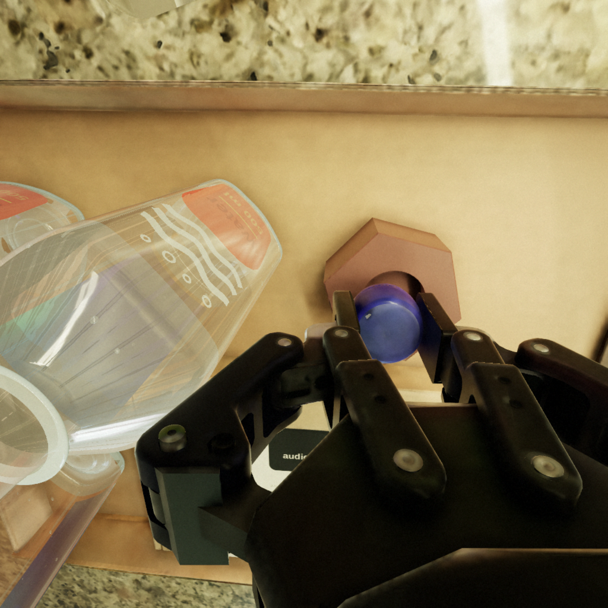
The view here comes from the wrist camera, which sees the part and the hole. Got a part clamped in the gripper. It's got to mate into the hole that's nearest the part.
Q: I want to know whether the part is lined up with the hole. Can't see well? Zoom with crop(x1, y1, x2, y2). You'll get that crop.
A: crop(300, 210, 470, 380)
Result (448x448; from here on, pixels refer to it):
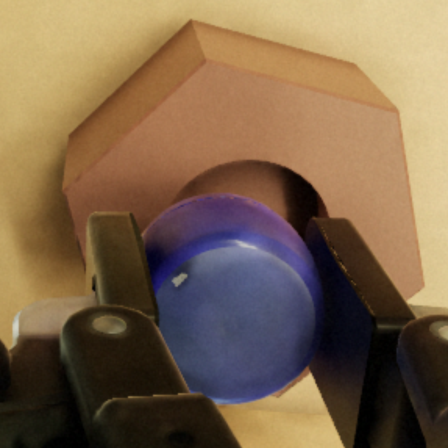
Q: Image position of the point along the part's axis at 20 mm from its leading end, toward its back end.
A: [230, 320]
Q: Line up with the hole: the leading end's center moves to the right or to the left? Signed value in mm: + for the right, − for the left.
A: 6.5
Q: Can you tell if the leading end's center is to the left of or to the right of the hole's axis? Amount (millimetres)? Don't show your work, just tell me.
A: Left, 6.5 mm
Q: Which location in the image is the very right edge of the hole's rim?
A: [329, 218]
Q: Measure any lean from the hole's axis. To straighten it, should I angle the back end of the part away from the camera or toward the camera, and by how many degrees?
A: Away from the camera, 5 degrees
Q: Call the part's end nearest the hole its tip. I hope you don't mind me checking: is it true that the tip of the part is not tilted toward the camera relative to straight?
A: Yes
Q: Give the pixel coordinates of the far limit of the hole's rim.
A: [263, 313]
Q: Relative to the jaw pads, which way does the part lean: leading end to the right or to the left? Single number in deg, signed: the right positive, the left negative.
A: 3
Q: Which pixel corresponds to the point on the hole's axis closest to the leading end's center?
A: [259, 288]
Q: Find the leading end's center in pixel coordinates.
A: [215, 275]
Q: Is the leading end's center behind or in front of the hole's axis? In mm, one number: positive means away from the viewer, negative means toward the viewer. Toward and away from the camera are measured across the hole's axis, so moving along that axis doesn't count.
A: -4.5
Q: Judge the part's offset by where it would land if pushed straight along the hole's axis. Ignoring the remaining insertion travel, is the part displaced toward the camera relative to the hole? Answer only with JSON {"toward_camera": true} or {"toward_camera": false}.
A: {"toward_camera": true}
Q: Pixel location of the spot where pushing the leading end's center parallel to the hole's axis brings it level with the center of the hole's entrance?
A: [204, 228]
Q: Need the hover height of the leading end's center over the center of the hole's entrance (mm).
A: 21.0 mm
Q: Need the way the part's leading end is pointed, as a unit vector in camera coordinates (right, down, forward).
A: [0.08, -0.31, 0.95]
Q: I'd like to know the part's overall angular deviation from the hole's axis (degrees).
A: 5°
